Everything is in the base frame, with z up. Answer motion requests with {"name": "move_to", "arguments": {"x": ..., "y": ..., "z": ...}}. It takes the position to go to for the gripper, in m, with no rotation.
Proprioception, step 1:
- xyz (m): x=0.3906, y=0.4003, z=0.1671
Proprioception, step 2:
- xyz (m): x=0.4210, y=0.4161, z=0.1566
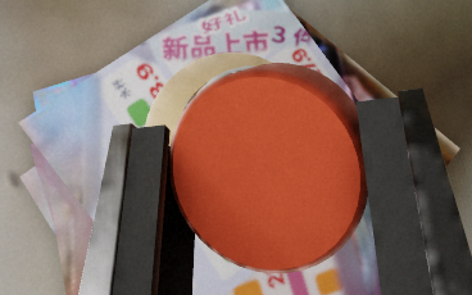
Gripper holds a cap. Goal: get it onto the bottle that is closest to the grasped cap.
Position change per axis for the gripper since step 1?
x=0.0304, y=0.0158, z=-0.0105
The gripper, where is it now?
x=0.4210, y=0.4161, z=0.1566
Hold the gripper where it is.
{"name": "move_to", "arguments": {"x": 0.4210, "y": 0.4161, "z": 0.1566}}
